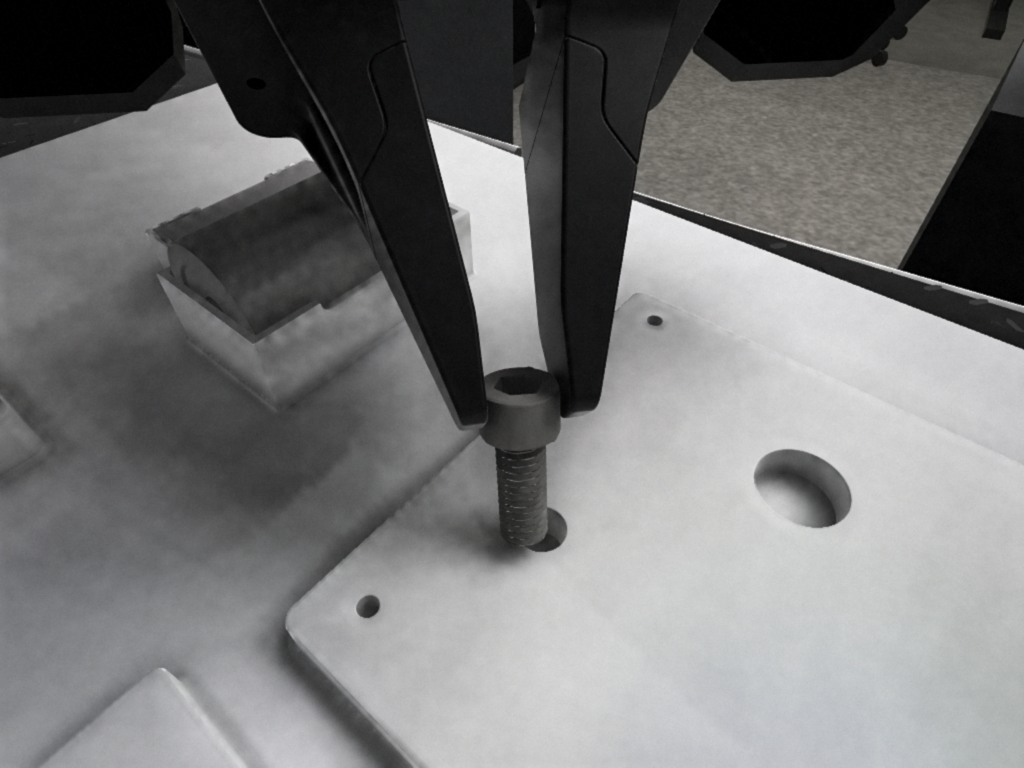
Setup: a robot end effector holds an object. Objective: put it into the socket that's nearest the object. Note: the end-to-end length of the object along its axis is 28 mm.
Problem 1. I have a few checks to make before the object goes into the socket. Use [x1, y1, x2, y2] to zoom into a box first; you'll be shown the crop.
[430, 370, 680, 620]
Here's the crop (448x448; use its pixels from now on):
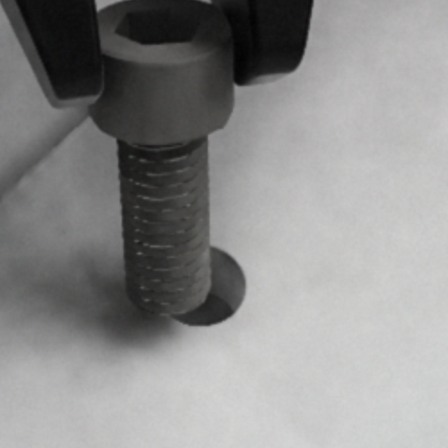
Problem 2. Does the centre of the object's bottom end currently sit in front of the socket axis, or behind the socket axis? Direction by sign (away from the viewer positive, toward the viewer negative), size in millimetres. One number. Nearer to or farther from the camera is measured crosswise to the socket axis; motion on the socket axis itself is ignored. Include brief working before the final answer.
Leading end at [168, 289], socket at [199, 284]
Gap along the axis ≈ 3.2 mm
Pushed straight in, it lands at [168, 306]
Its miss has a component of 23.5 px toward the viewer
Scale that way ≈ 9.11 px/mm
Offset = 23.5 / 9.11 = 2.6 mm
Final answer: -2.6
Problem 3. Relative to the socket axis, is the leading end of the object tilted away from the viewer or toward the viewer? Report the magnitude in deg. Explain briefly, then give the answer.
If it were straight, the object would be seen about 30° from end-on
It's seen about 50° from end-on
Its back end leans 50 - 30 = 20° away from the viewer, so its leading end points toward the viewer
Final answer: 20 deg toward
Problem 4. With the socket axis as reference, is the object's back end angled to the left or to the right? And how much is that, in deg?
3 deg left
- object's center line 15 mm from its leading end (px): [163, 158]
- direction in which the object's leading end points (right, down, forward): [0.04, 0.89, 0.45]
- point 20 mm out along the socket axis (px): [206, 164]
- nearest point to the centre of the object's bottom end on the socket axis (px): [200, 267]
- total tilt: 20 deg
